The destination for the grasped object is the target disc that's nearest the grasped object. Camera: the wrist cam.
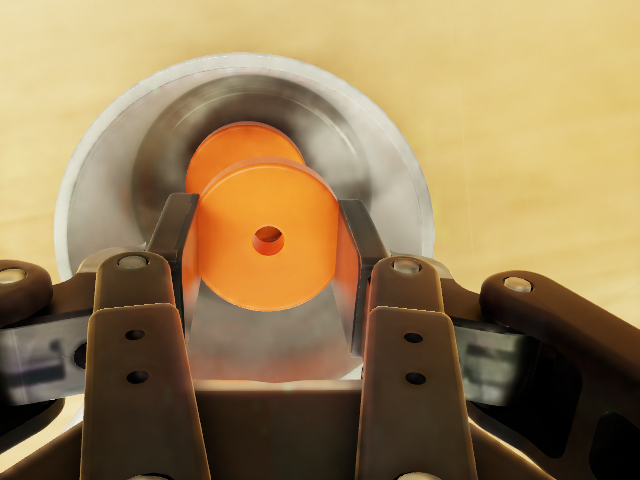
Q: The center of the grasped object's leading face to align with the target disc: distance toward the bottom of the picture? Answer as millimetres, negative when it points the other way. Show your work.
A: Leading end at (268, 228), target disc at (247, 187)
Gap along the axis ≈ 33.0 mm
Pushed straight on, it lands at (268, 196)
Its miss has a component of 9.1 px toward the bottom of the picture
Scale that way ≈ 3.29 px/mm
Offset = 9.1 / 3.29 = 2.8 mm
Answer: -2.8

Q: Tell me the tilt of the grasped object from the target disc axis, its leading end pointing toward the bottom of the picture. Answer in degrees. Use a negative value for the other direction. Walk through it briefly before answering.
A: Leading end at (268, 228)
10 mm back along its center line: (268, 241)
If it were straight, that would be at (268, 240)
The difference has a component of 0.4 px toward the bottom of the picture
At about 4.08 px/mm, that's 0.4 / 4.08 = 0.1 mm
Its tail end leans asin(0.1 / 10) = 1° that way, so its leading end points toward the top of the picture
Answer: -1

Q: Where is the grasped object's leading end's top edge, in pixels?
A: (266, 154)

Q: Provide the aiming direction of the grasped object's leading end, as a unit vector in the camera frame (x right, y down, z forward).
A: [-0.08, -0.31, 0.95]
